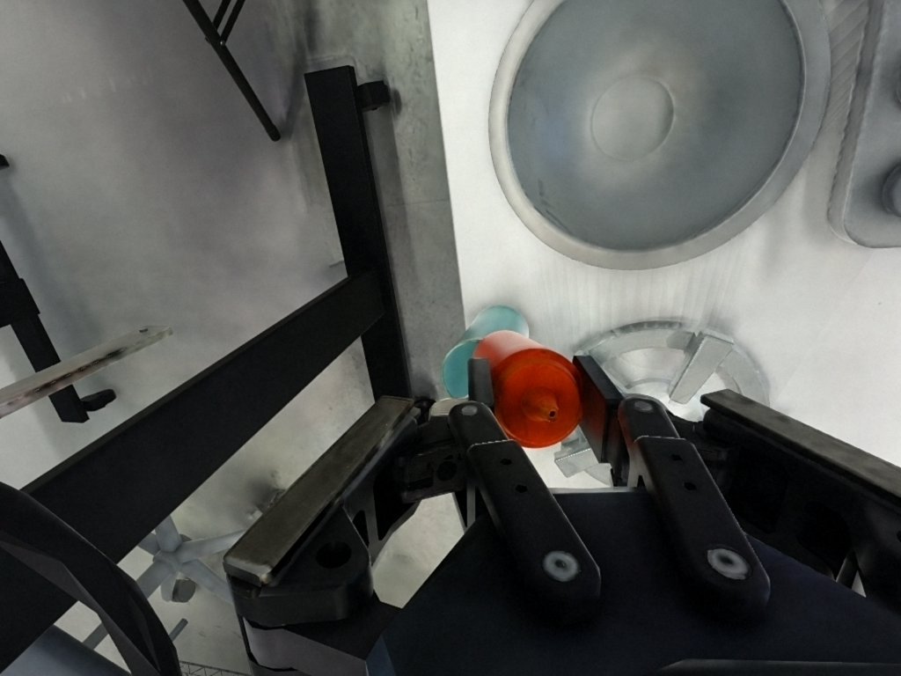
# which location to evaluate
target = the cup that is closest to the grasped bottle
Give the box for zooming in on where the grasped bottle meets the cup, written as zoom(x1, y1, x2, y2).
zoom(280, 210, 630, 560)
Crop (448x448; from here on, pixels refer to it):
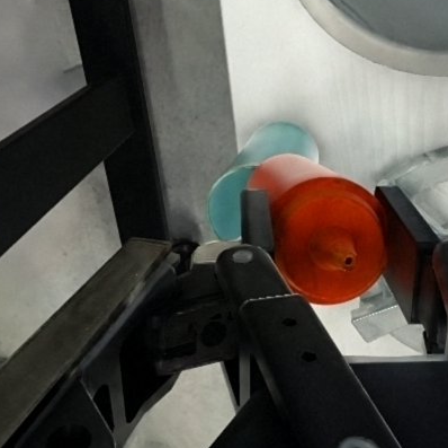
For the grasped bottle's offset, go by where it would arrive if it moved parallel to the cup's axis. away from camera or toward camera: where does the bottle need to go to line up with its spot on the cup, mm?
away from camera, 19.3 mm
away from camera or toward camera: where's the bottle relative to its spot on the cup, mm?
toward camera, 19.3 mm
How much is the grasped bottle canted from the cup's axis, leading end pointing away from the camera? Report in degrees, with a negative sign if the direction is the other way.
23
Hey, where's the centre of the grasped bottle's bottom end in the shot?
(287, 195)
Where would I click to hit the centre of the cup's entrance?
(257, 215)
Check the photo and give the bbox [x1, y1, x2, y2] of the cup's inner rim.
[208, 168, 309, 258]
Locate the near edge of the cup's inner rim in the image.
(273, 172)
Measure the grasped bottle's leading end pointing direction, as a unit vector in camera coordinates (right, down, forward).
[-0.01, -0.10, 1.00]
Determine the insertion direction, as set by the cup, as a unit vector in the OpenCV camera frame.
[0.26, -0.41, 0.88]
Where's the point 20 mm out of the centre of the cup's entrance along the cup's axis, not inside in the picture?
(248, 239)
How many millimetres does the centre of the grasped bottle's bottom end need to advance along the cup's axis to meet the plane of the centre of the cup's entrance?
8.5 mm
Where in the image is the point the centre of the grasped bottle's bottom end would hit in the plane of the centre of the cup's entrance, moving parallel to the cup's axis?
(290, 185)
